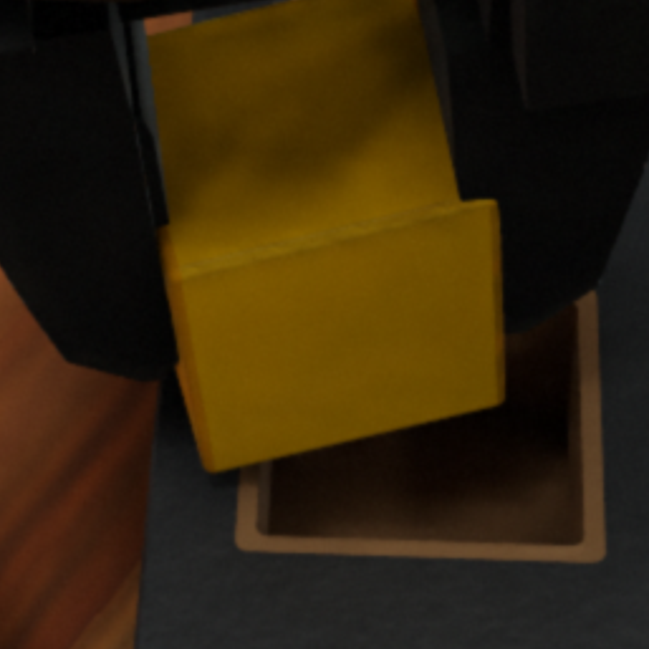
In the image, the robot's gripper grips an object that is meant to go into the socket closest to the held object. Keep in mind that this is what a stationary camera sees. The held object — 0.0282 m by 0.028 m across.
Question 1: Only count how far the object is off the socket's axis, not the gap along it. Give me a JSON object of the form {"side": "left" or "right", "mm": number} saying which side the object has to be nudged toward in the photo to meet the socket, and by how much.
{"side": "right", "mm": 9.3}
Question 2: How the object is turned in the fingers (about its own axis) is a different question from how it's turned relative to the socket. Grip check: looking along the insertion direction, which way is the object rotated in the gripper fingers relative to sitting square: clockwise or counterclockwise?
Counterclockwise
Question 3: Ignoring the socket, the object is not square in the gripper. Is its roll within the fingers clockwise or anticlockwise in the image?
Anticlockwise
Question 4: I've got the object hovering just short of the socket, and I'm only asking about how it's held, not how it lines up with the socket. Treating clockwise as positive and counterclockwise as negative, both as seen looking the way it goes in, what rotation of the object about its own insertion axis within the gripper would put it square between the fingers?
7°
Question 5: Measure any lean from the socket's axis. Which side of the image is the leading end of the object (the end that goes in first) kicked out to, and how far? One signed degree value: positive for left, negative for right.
-3°
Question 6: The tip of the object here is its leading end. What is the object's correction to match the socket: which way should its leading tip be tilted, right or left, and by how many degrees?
Left, 3 degrees
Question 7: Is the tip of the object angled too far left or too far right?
Too far right
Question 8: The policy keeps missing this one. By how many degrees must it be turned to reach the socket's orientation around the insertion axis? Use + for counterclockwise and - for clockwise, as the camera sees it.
-16°
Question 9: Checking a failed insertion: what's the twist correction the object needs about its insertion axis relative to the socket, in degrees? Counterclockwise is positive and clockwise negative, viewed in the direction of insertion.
-16°
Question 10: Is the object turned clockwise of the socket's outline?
No.
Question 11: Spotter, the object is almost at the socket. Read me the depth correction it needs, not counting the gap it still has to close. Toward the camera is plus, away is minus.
+7.3 mm
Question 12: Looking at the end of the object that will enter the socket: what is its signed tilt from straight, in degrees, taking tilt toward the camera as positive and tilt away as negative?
-4°
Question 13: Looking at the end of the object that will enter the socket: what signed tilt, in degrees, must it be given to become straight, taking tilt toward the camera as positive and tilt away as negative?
4°
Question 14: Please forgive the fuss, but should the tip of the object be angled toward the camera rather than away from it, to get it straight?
Yes
